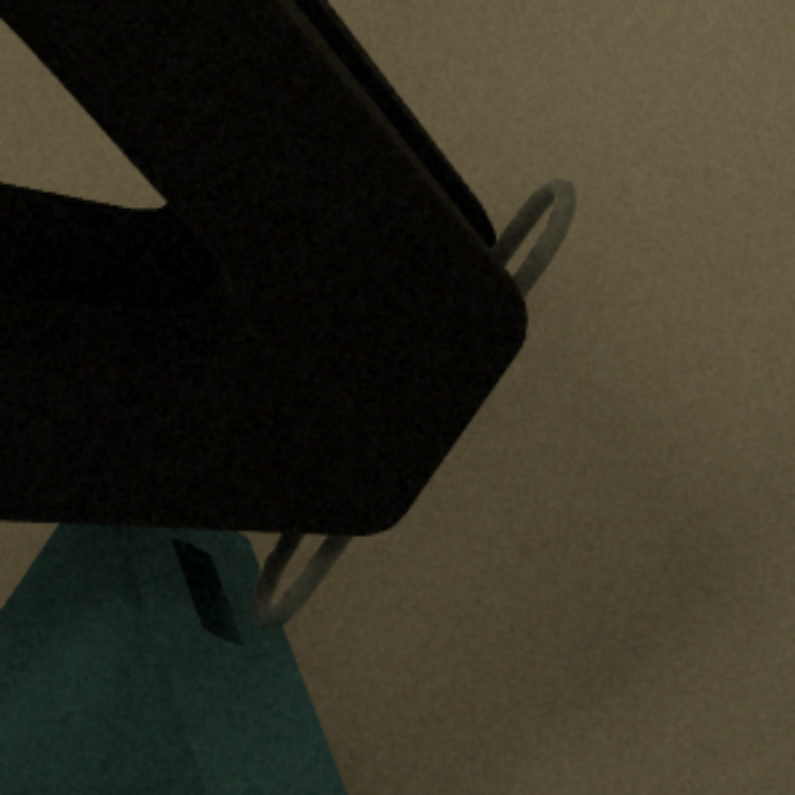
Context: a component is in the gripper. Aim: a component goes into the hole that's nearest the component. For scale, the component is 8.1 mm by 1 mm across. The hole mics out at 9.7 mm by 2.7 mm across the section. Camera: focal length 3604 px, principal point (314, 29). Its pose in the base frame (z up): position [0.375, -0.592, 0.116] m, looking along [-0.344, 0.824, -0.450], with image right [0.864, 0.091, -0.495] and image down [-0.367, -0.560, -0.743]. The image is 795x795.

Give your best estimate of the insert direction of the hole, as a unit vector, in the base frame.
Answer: [-0.84, -0.32, -0.43]
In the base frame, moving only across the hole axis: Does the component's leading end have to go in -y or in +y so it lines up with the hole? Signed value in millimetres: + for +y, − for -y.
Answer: 2.3
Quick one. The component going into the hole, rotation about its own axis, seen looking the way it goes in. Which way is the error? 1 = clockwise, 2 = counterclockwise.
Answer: 1
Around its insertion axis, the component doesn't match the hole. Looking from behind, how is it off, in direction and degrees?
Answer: Clockwise by 11.2°
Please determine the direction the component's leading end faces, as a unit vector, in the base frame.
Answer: [-0.85, -0.32, -0.42]
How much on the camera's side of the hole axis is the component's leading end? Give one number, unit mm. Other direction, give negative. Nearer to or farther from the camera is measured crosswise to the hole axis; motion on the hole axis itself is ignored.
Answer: 1.6
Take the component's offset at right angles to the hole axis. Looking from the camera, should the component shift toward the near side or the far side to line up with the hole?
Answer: Far side
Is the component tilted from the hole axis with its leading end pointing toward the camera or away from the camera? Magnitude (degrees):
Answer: Toward, 0.3°
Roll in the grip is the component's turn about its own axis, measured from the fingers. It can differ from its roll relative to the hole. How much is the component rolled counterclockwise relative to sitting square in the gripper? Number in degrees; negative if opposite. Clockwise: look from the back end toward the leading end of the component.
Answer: -5.0
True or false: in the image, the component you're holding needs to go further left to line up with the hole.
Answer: True
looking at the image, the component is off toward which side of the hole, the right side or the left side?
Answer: the right side
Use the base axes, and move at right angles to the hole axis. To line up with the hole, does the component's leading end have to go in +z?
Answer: Yes
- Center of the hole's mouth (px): (207, 591)
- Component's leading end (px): (255, 620)
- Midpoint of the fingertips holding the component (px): (445, 379)
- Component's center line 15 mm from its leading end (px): (414, 397)
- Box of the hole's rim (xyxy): [172, 538, 242, 645]
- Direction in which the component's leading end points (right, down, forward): [-0.55, 0.80, 0.22]
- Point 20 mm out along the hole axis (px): (414, 292)
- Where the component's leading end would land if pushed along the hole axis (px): (246, 632)
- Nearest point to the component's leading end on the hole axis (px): (215, 579)
